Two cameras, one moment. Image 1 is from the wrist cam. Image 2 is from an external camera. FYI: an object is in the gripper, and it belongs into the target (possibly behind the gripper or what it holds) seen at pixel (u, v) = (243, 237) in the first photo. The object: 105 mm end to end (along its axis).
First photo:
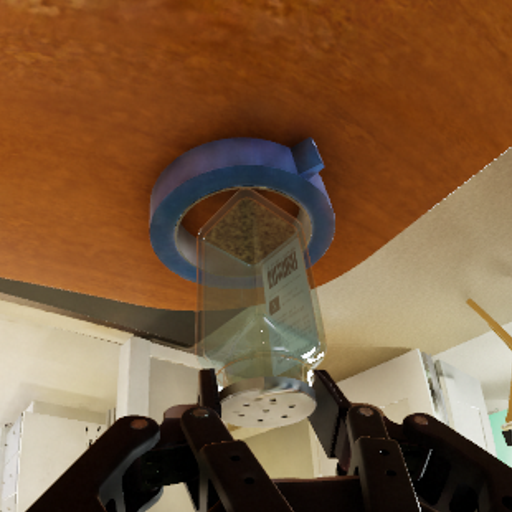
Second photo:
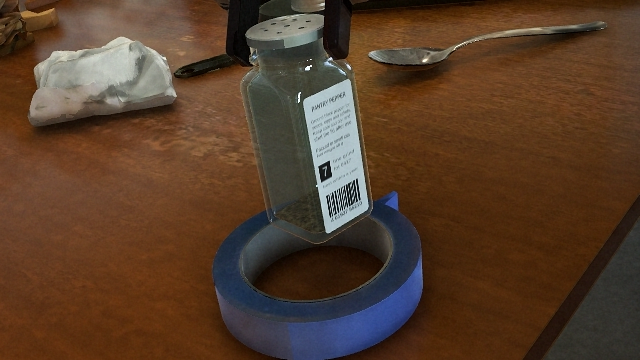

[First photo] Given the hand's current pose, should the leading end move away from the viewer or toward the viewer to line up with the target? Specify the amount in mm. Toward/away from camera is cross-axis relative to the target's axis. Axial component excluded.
17 mm away
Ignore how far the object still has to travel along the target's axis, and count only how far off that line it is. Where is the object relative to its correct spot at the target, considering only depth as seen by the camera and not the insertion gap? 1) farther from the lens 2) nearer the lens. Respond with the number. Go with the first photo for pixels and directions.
2
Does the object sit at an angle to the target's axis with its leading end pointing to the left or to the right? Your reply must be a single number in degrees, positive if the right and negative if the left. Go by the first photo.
+1
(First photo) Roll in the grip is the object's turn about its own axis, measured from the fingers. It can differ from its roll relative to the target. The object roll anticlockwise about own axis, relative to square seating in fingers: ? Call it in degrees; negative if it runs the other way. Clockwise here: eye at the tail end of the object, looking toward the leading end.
-33
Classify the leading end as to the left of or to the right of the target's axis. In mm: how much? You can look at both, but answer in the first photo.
4 mm right
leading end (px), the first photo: (249, 226)
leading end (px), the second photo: (321, 218)
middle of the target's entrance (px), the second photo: (315, 251)
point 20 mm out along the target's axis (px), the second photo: (309, 219)
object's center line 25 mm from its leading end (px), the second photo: (313, 176)
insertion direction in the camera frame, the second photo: [0.14, 0.84, 0.52]
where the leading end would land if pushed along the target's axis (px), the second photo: (323, 231)
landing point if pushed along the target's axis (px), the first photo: (247, 216)
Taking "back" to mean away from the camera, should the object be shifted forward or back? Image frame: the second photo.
forward
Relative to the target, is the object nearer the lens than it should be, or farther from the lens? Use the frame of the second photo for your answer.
Farther
